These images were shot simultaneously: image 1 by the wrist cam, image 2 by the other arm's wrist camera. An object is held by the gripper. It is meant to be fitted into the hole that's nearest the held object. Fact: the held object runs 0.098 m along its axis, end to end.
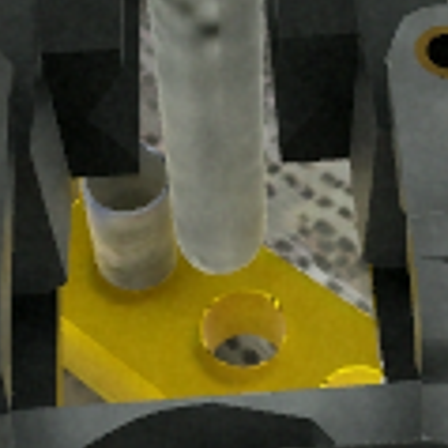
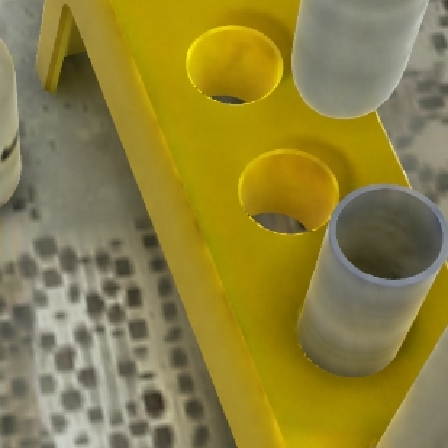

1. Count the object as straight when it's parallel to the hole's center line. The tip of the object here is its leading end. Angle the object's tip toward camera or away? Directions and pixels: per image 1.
away

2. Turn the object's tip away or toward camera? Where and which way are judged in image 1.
away

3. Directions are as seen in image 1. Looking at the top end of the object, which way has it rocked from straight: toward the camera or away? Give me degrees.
Away from the camera, 7.4°

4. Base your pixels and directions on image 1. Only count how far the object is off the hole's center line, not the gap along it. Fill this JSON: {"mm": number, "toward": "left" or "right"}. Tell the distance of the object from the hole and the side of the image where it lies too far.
{"mm": 3, "toward": "left"}

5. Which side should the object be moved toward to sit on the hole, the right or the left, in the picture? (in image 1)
right
